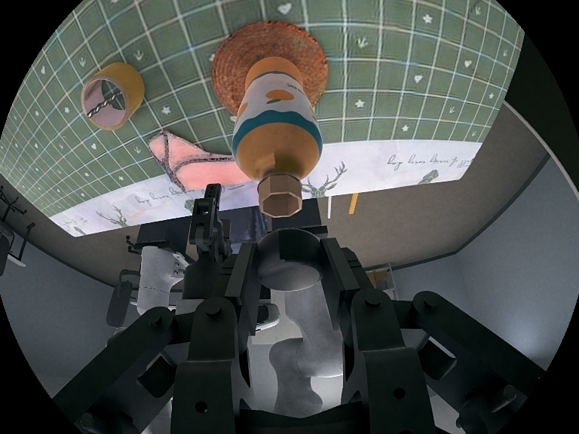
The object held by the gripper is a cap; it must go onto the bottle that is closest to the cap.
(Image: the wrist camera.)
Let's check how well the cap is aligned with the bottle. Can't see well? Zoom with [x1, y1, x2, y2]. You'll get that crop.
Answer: [200, 140, 360, 300]
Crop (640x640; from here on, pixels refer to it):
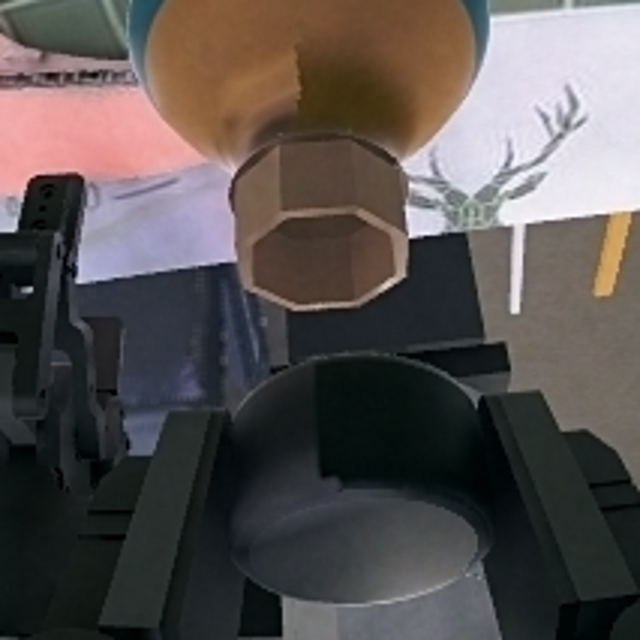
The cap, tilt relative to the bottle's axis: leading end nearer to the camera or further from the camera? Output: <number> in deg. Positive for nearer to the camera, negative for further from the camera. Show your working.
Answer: If it were straight, the cap would be seen about 66° from end-on
It's seen about 53° from end-on
Its back end leans 66 - 53 = 13° nearer to the camera, so its leading end points further from the camera
Answer: -13
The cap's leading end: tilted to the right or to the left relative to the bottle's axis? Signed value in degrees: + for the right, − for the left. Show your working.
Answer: Leading end at (354, 426)
10 mm back along its center line: (359, 497)
If it were straight, that would be at (360, 505)
The difference has a component of 0.8 px to the left
At about 8.75 px/mm, that's 0.8 / 8.75 = 0.1 mm
Its back end leans asin(0.1 / 10) = 1° that way, so its leading end points to the right
Answer: 1
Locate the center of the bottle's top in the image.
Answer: (322, 263)
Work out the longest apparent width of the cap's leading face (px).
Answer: 243
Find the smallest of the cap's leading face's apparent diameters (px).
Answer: 147
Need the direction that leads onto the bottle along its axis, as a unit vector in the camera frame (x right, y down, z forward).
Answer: [-0.08, -0.84, 0.53]
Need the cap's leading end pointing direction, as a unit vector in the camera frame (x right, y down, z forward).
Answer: [-0.06, -0.71, 0.70]
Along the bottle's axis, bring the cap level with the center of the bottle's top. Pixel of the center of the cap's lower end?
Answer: (341, 261)
